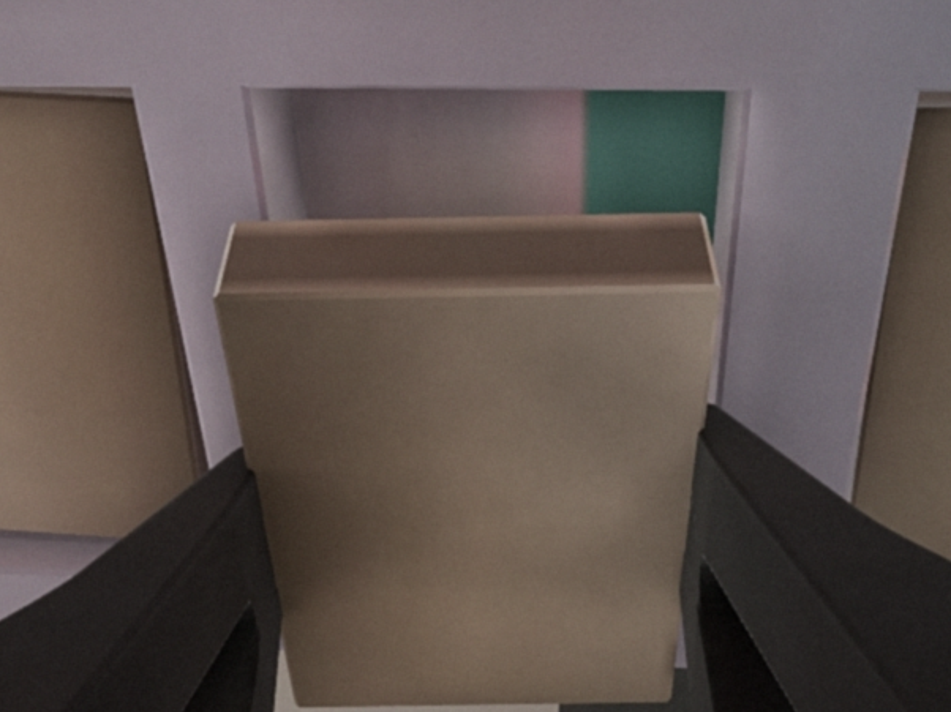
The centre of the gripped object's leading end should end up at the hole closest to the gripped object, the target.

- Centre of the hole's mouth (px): (500, 373)
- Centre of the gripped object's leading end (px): (476, 449)
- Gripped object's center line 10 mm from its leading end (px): (475, 531)
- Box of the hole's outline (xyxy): [244, 87, 747, 595]
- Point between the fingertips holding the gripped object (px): (476, 483)
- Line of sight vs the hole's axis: 37°
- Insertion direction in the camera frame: [0.08, -0.60, 0.80]
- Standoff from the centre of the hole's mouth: 5 mm
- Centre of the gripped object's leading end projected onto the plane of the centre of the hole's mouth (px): (480, 417)

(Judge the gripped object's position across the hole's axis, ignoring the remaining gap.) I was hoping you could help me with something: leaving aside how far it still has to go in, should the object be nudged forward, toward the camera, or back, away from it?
forward

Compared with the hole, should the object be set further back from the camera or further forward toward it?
Further forward

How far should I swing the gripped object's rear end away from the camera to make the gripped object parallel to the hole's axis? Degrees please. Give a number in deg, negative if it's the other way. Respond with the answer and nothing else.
-4

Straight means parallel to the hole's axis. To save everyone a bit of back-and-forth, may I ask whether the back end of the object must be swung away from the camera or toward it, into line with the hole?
Toward

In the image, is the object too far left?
Yes

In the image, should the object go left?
No

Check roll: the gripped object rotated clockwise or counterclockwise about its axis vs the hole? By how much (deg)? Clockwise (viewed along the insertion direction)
1° clockwise

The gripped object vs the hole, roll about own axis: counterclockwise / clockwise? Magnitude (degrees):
1° clockwise

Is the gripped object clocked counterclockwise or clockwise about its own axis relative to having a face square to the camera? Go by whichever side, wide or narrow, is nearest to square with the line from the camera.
Counterclockwise
